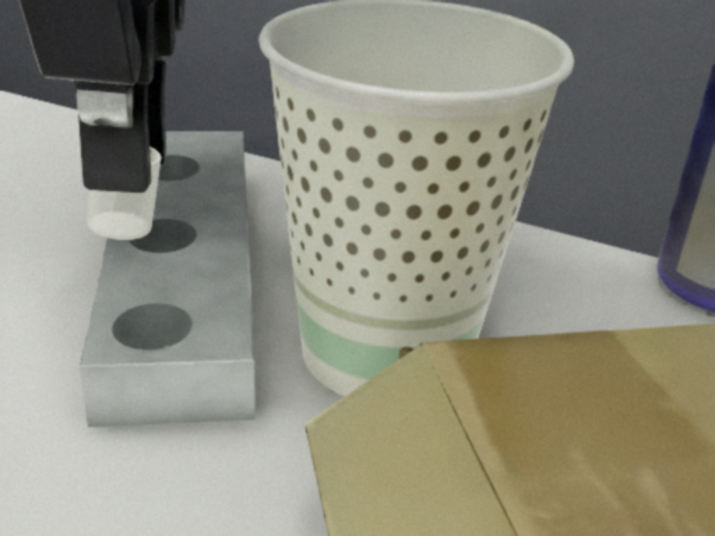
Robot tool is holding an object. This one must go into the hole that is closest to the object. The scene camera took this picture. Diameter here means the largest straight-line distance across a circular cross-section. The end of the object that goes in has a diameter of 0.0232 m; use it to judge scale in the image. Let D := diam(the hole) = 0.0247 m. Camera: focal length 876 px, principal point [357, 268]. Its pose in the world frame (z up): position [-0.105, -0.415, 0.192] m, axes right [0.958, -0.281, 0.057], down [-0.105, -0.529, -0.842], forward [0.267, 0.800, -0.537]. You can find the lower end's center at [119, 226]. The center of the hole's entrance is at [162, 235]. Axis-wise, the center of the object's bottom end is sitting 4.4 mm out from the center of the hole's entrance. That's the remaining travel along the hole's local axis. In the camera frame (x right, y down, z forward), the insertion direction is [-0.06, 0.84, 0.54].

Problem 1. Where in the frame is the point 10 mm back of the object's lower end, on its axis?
[121, 201]

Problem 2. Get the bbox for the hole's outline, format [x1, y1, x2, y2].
[128, 218, 196, 252]

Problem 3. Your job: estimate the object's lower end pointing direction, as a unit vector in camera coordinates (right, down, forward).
[-0.20, 0.88, 0.44]

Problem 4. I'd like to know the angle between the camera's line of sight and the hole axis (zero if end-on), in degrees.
60

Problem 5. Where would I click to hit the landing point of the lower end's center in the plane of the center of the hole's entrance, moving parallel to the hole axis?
[120, 237]

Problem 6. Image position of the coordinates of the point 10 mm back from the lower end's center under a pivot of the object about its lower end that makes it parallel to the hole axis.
[116, 202]

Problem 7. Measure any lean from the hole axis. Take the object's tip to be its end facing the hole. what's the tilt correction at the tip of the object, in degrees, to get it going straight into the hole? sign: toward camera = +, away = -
-4°

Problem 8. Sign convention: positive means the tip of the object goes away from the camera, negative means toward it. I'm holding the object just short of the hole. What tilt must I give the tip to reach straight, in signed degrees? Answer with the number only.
4

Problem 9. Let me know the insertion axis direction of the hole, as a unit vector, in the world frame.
[0.00, 0.00, -1.00]

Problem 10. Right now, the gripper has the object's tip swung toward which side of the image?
Left

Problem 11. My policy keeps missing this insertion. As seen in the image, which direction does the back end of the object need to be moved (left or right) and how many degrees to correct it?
Left, 10 degrees

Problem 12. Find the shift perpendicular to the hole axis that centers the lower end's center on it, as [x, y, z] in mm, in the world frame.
[15.1, -1.4, 0.0]

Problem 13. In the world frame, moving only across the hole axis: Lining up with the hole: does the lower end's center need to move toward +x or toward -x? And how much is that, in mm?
15.1 mm +x

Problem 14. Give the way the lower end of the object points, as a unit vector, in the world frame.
[-0.17, -0.06, -0.98]
